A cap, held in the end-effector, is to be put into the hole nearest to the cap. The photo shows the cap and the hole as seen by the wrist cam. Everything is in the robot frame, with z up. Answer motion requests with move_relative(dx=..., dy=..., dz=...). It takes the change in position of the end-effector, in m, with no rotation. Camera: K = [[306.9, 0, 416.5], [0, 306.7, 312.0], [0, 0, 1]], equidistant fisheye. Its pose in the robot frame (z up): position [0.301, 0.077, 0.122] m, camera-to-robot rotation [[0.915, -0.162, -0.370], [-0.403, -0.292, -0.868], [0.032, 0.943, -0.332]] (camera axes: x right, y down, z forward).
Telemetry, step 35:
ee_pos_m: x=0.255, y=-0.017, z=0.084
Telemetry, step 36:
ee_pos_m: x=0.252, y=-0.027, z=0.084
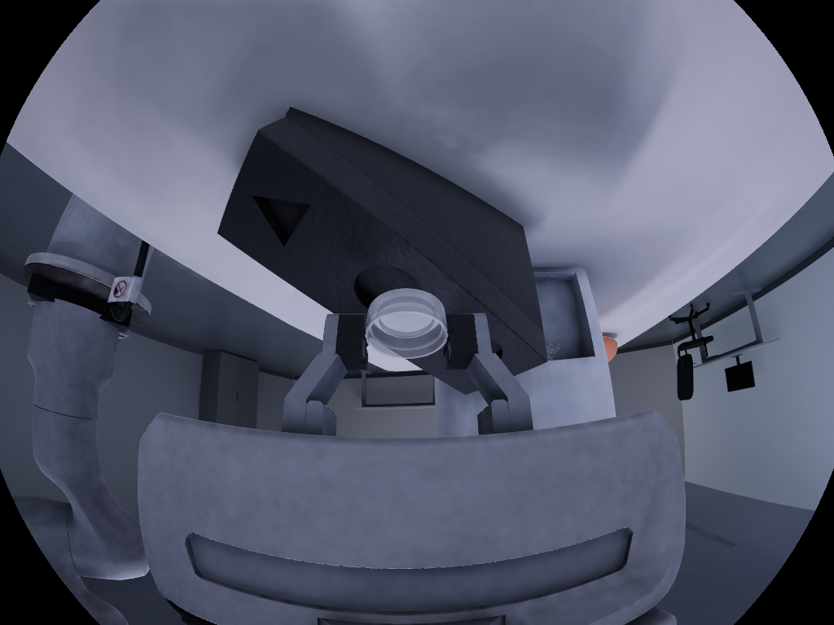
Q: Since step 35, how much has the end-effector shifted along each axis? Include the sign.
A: x=-0.003, y=-0.010, z=0.000
